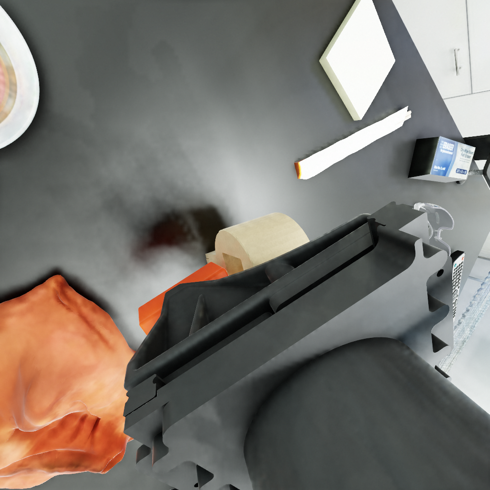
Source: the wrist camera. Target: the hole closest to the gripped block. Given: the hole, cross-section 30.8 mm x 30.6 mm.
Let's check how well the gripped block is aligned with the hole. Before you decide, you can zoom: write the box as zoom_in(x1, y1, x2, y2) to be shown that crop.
zoom_in(190, 230, 290, 330)
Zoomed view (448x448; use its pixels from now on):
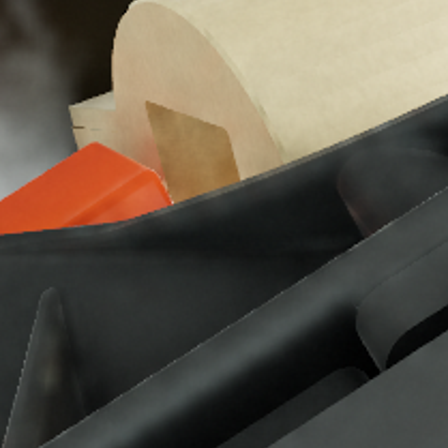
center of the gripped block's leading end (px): (165, 226)
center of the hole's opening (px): (206, 204)
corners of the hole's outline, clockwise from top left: (143, 99), (227, 129), (277, 322), (189, 265)
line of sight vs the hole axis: 70°
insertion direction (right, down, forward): [0.85, -0.32, 0.41]
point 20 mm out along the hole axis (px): (89, 254)
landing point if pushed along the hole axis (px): (191, 215)

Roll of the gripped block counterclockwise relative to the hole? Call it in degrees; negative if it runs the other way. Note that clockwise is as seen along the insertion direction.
2

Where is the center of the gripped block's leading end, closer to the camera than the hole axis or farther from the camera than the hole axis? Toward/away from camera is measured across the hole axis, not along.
farther

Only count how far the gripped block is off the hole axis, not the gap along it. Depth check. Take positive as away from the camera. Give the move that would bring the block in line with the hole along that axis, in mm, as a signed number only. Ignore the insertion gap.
-9

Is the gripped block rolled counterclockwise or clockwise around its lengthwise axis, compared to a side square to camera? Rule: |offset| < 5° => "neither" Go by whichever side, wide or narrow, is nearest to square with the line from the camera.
clockwise

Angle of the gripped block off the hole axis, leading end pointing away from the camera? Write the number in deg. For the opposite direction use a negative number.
-6

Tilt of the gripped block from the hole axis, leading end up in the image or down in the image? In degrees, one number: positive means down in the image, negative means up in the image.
-11

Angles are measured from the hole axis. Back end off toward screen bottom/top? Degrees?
Toward screen bottom, 11°
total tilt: 13°
